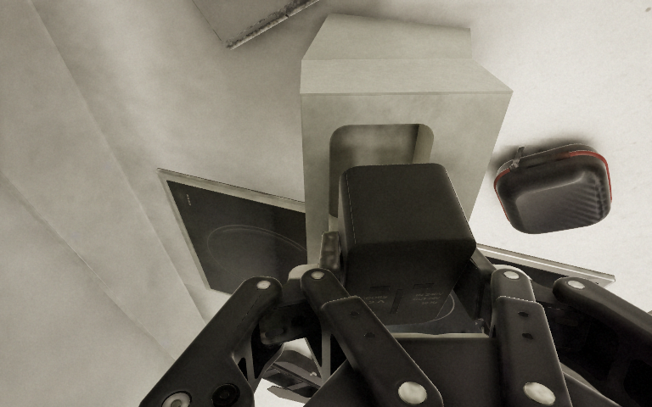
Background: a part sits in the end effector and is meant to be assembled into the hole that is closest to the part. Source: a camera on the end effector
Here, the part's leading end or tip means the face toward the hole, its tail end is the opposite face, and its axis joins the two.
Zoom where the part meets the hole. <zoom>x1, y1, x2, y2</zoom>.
<zoom>230, 50, 510, 330</zoom>
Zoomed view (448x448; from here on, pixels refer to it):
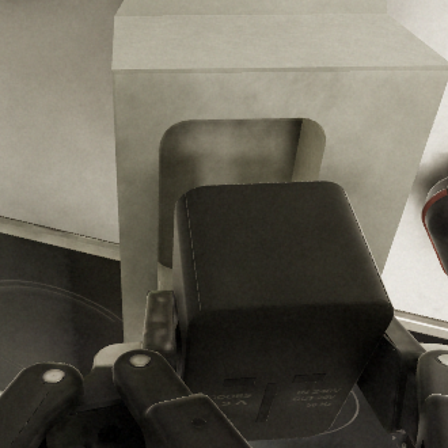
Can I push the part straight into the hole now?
No. Tilt the part's tail end 2° right and 10° toward the camera, pivoting on its leading end. Move the part 0.8 mm left and 8.1 mm toward the camera. Then guide it straight in.
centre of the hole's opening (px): (233, 227)
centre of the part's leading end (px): (246, 270)
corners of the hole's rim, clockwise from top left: (159, 120), (331, 117), (289, 309), (157, 312)
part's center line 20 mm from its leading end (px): (258, 323)
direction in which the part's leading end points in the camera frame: [-0.05, -0.75, 0.66]
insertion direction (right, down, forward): [-0.04, -0.62, 0.78]
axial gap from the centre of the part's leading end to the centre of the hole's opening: 12.6 mm
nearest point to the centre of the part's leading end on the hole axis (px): (239, 251)
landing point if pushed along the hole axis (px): (240, 245)
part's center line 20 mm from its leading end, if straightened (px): (258, 315)
